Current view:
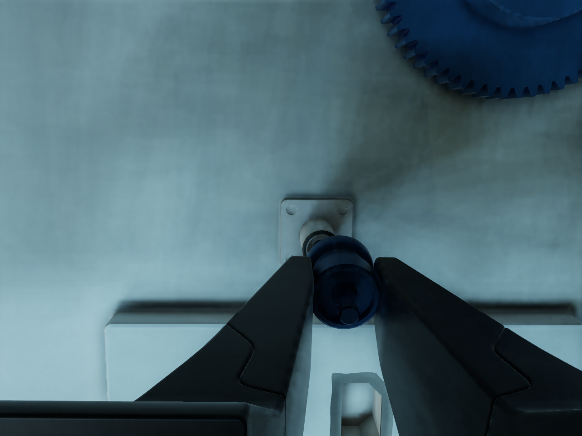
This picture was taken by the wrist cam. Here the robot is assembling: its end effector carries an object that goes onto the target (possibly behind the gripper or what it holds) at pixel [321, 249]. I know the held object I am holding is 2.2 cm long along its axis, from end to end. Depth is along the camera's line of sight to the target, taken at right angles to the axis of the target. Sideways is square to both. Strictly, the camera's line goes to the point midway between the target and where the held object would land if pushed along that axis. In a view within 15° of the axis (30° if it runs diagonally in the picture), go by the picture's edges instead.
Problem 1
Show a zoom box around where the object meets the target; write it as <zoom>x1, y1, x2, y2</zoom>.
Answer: <zoom>250, 230, 400, 380</zoom>
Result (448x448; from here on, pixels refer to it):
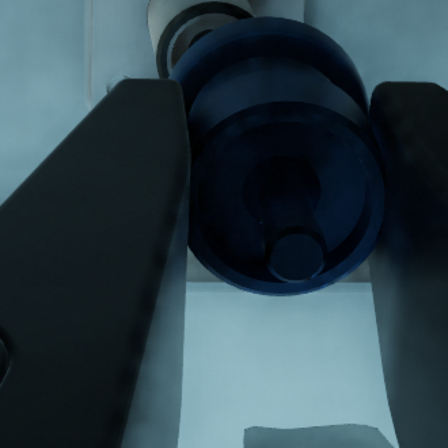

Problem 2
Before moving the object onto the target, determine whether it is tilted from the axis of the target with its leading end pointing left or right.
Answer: Right

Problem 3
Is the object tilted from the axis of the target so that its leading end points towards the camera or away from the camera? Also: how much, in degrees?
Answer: 6 deg towards

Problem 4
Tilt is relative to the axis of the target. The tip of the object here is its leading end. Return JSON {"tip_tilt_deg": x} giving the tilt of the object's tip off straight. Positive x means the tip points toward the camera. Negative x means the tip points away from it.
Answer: {"tip_tilt_deg": 6}

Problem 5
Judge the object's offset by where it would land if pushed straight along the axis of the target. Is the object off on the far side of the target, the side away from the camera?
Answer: Yes

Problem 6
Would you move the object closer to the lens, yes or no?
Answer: Yes
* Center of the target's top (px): (214, 59)
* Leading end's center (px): (263, 111)
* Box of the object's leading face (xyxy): [160, 14, 365, 204]
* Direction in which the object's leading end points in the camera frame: [-0.01, -0.30, 0.95]
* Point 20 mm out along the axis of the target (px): (243, 137)
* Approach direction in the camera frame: [-0.03, -0.18, 0.98]
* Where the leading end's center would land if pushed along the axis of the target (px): (259, 102)
